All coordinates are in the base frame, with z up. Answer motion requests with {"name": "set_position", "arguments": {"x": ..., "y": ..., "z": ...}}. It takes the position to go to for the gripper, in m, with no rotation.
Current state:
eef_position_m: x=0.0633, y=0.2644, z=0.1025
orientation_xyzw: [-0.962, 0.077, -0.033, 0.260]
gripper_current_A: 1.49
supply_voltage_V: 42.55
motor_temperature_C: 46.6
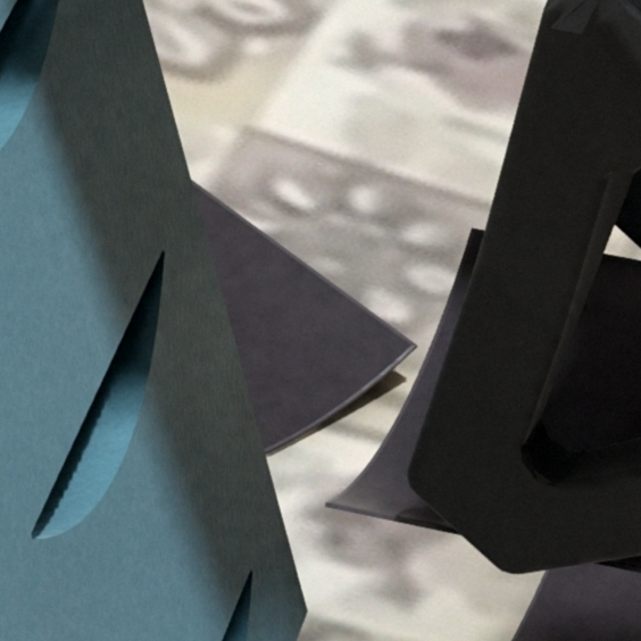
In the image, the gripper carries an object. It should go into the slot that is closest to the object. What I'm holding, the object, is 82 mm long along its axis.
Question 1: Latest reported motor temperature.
46.6 C
